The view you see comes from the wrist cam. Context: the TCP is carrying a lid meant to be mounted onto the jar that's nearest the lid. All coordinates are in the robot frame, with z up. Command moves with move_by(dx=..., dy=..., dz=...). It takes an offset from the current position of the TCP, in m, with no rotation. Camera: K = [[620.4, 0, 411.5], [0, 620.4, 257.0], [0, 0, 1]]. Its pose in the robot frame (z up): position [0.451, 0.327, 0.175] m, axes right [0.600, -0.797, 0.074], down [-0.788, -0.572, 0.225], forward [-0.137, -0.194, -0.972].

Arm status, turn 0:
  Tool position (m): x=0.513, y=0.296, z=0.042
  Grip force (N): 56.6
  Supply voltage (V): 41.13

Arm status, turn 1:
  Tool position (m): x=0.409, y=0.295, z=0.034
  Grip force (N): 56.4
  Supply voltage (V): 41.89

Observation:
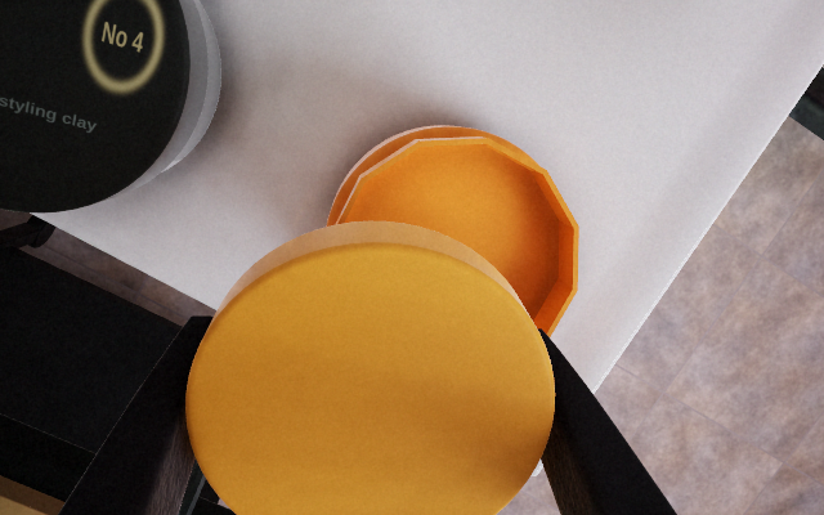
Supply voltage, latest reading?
41.89 V
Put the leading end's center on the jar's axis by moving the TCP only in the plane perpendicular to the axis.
move_by(dx=0.029, dy=-0.007, dz=0.000)
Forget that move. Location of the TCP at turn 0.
x=0.513, y=0.296, z=0.042
